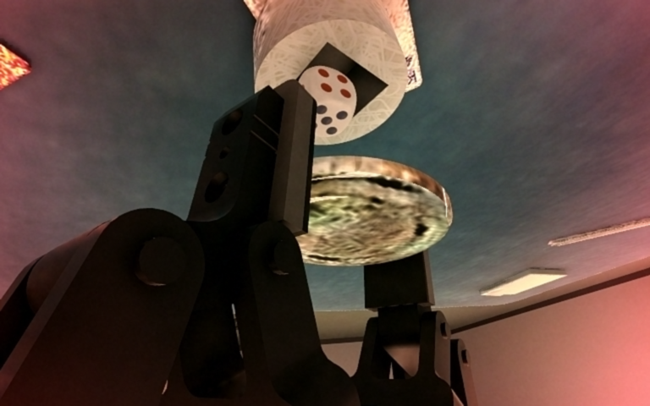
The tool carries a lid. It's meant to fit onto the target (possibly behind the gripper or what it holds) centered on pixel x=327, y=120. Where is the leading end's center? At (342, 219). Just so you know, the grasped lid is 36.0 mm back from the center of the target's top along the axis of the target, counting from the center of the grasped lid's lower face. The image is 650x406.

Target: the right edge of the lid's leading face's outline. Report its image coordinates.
(448, 216)
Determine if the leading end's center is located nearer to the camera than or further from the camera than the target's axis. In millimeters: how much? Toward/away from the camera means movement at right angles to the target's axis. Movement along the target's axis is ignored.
further, 3.7 mm
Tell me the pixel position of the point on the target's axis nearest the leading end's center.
(343, 213)
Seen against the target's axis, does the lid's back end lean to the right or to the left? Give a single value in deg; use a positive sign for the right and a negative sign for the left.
-9
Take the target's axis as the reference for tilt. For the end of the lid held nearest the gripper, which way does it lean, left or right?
left
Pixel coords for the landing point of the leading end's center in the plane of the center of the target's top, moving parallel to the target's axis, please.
(326, 128)
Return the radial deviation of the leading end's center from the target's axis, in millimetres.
3.8 mm
